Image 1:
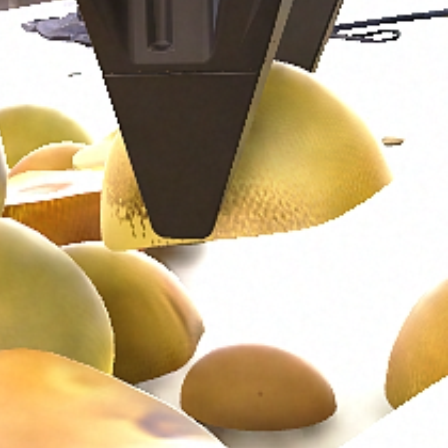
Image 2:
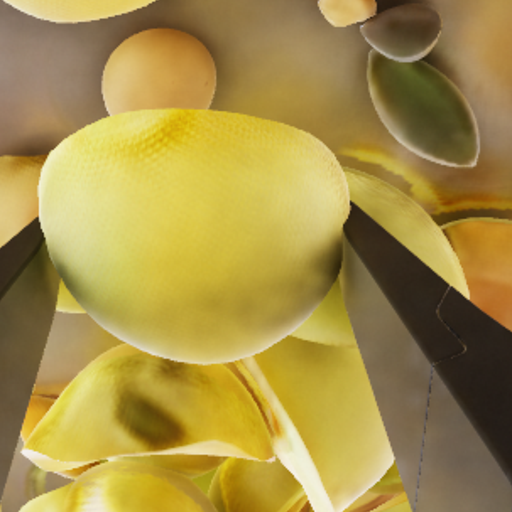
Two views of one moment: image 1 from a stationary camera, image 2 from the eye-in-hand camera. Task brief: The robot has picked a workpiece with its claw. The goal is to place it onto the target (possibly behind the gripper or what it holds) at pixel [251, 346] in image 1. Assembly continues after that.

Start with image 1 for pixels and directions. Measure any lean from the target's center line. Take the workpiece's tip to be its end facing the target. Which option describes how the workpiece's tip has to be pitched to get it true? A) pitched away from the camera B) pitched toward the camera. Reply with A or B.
A
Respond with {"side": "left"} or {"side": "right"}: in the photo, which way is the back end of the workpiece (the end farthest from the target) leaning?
{"side": "left"}
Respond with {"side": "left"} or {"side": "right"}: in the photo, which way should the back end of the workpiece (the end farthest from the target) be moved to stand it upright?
{"side": "right"}
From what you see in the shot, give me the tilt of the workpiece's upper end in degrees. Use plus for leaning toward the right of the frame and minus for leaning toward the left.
-6.5°
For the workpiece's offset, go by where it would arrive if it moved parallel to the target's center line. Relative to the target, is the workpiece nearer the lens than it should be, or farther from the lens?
Nearer
